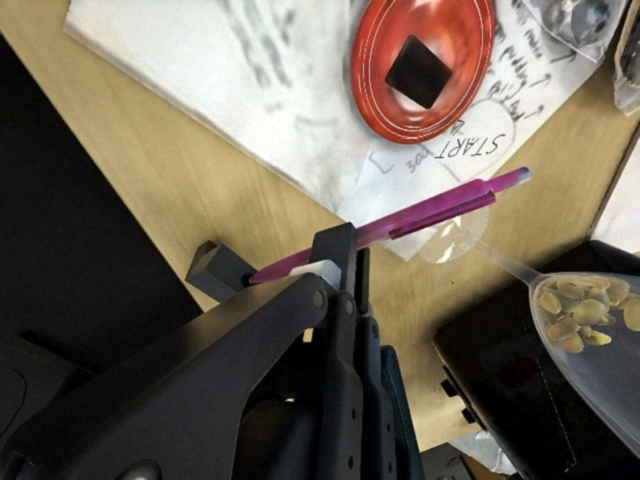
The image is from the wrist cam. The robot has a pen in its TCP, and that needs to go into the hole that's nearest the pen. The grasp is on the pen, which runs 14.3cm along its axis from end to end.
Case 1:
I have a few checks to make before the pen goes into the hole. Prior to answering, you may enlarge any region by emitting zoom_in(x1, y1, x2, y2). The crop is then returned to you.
zoom_in(200, 250, 300, 350)
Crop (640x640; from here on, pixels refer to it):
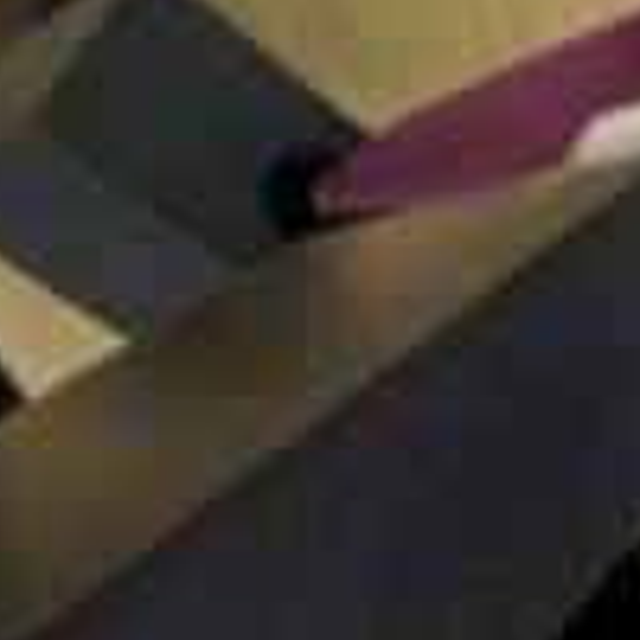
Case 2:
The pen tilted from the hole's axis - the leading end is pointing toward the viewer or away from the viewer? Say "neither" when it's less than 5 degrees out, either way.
Toward
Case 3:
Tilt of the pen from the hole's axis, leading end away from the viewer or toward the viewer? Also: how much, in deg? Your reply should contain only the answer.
12 degrees toward
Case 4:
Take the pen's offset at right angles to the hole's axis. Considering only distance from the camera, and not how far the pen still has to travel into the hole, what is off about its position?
It is too close to the camera
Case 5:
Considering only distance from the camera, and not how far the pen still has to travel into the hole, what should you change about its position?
Move it farther from the camera
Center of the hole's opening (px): [315, 201]
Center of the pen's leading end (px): [322, 200]
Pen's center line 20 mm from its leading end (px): [482, 138]
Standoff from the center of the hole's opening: 12.6 mm
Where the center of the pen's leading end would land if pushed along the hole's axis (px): [250, 228]
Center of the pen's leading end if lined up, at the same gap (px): [386, 174]
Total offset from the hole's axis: 8.2 mm
